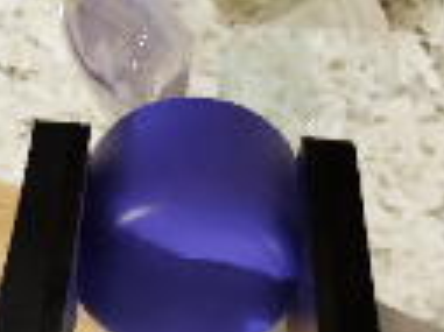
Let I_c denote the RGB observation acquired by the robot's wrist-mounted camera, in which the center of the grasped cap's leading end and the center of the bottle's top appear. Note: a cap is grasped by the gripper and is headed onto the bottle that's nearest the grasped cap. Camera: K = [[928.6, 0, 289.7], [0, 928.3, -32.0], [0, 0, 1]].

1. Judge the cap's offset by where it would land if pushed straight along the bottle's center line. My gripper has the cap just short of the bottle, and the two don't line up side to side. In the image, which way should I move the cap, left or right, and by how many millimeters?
Right, 4.3 mm
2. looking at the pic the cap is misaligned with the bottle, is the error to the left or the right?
to the left
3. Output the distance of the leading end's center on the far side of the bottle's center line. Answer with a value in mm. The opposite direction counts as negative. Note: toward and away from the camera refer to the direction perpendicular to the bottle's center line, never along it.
2.4
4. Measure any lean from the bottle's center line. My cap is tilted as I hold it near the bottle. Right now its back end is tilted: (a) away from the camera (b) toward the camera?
a
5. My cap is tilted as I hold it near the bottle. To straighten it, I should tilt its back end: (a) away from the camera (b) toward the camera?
b
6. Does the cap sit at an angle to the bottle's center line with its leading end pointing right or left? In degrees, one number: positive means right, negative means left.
-1
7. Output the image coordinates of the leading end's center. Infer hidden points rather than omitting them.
(194, 184)
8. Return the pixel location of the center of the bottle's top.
(226, 136)
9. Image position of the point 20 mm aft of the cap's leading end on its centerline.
(187, 288)
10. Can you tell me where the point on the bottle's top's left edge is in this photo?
(144, 131)
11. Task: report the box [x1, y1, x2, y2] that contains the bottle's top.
[144, 60, 306, 210]
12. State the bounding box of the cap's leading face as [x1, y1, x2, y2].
[85, 95, 300, 264]
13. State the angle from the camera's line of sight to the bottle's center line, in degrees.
23 degrees
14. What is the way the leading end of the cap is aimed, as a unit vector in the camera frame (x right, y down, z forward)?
[-0.05, -0.45, 0.89]
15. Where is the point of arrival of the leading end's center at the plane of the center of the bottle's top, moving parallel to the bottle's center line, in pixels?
(198, 148)
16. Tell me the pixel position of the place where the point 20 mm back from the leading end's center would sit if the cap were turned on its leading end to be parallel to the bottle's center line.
(186, 257)
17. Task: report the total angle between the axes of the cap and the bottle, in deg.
13 degrees
